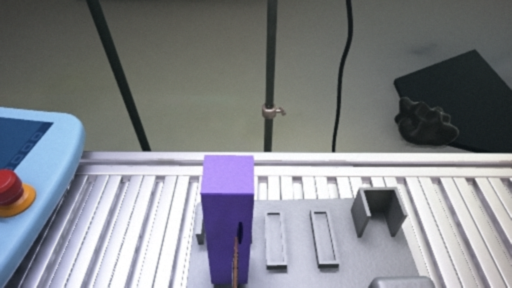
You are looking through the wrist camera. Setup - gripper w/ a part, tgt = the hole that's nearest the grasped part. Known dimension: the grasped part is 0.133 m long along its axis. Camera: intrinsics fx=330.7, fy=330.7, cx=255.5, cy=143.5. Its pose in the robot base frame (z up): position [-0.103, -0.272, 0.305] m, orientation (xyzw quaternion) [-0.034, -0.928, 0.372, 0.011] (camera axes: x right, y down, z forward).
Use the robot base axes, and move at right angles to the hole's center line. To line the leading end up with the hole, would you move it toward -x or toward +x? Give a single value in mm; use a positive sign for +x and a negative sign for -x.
-2.4

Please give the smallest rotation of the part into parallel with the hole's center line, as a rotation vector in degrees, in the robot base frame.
[-21, 1, -1]

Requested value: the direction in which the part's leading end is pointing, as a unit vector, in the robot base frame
[-0.03, -0.93, -0.35]

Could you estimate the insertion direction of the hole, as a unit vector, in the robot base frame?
[-0.05, -1.00, 0.00]

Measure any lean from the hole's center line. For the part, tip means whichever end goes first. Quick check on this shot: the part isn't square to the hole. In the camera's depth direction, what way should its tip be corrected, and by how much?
Toward the camera, 21°

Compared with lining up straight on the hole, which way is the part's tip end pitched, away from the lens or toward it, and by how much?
Away from the lens, 21°

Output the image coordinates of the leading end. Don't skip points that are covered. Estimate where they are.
(235, 255)

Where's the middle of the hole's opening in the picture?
(240, 233)

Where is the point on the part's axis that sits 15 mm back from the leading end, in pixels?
(235, 273)

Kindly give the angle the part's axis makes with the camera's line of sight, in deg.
44 deg

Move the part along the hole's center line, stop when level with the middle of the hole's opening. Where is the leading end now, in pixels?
(236, 231)

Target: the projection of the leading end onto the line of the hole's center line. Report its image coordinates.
(239, 257)

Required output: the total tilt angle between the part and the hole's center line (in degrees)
21 deg
